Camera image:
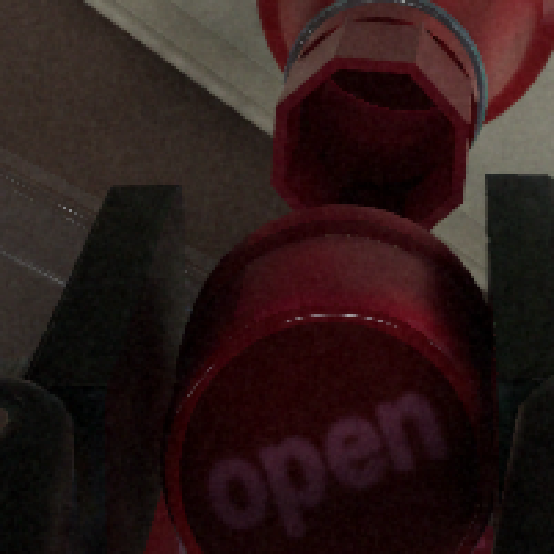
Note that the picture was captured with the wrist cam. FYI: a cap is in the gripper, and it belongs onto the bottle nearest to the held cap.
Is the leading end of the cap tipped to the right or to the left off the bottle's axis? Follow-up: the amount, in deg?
3° left

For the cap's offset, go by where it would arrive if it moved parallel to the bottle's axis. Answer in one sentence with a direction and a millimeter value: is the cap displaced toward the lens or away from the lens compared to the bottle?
It is displaced 3.3 mm away from the lens.

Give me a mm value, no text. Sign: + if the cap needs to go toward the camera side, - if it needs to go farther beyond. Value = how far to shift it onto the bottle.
3.3

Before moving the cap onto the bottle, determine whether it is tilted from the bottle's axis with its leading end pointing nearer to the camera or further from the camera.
further

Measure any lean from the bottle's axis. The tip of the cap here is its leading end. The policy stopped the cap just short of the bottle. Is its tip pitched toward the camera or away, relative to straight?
Its tip is pitched away from the camera.

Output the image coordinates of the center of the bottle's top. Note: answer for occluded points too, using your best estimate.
(368, 154)

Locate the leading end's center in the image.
(340, 363)

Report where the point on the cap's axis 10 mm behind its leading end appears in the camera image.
(334, 421)

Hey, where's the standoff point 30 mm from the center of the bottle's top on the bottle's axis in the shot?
(336, 285)

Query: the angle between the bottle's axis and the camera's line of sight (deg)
24

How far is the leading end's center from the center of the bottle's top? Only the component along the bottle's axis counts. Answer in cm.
3.70 cm

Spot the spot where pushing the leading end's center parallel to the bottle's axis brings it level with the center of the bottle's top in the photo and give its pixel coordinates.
(379, 185)
